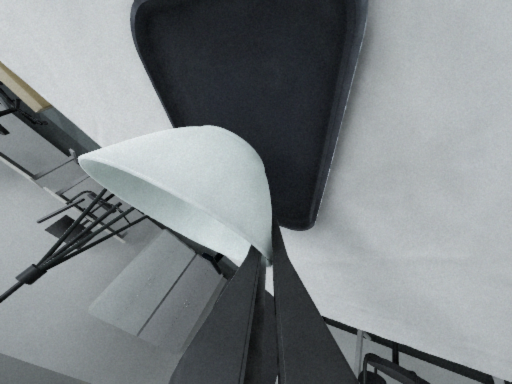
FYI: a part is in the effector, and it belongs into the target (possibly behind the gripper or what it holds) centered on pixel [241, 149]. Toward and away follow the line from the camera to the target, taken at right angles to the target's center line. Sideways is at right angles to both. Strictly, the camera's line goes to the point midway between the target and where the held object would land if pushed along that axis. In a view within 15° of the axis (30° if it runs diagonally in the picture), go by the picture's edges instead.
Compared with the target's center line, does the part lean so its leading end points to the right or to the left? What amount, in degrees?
left, 8.5°
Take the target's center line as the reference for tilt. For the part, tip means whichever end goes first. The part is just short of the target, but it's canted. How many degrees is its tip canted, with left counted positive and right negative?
+8.5°
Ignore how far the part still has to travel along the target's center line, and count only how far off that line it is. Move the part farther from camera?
Yes
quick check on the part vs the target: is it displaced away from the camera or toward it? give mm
toward the camera, 11 mm
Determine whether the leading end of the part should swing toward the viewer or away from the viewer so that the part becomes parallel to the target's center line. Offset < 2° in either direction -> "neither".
away
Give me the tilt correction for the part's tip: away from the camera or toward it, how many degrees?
Away from the camera, 6.4°
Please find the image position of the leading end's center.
(227, 160)
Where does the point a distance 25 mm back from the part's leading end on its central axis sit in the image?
(211, 185)
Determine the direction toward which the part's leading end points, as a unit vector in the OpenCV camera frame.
[0.39, -0.80, 0.45]
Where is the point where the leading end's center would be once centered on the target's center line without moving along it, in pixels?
(224, 168)
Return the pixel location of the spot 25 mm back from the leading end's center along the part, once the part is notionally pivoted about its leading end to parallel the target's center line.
(208, 181)
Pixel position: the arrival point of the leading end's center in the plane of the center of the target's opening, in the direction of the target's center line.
(245, 141)
